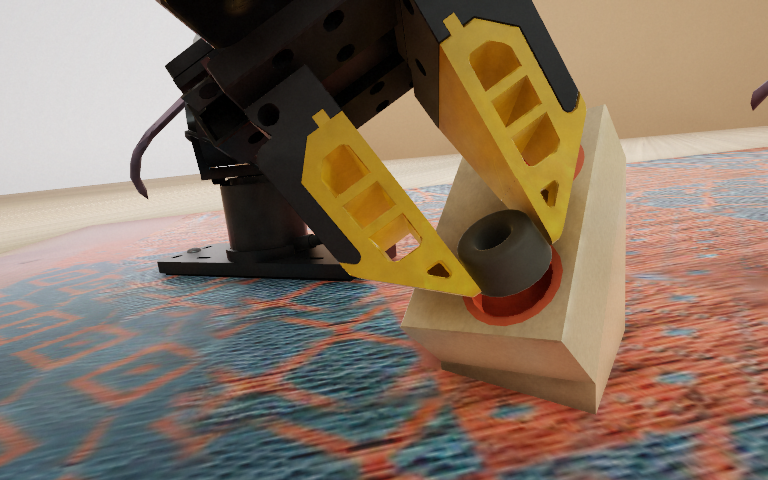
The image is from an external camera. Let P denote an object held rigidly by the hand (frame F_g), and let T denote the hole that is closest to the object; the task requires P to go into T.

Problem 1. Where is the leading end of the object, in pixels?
(511, 267)
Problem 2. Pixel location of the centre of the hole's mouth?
(509, 278)
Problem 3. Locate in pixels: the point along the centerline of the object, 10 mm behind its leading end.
(497, 243)
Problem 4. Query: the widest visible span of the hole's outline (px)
87 px
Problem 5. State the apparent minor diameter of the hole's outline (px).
67 px
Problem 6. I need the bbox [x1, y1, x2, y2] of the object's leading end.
[472, 238, 553, 299]
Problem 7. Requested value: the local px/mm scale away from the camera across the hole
2.5
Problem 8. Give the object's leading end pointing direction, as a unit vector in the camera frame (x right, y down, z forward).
[0.54, 0.72, 0.43]
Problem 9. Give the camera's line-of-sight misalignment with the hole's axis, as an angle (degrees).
40°
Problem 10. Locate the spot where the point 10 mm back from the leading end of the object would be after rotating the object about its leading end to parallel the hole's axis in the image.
(497, 248)
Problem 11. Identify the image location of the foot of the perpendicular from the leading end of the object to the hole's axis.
(502, 270)
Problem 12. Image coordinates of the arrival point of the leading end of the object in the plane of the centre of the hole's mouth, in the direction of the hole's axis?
(517, 275)
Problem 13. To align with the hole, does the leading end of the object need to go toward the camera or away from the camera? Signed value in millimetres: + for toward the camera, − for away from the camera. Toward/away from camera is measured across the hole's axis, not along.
-1.2
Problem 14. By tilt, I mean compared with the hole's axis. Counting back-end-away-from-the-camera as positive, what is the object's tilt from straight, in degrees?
11 degrees
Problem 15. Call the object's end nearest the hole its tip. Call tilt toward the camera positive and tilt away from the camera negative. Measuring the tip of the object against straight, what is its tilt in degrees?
+11°
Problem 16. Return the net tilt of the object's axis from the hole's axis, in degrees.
12°
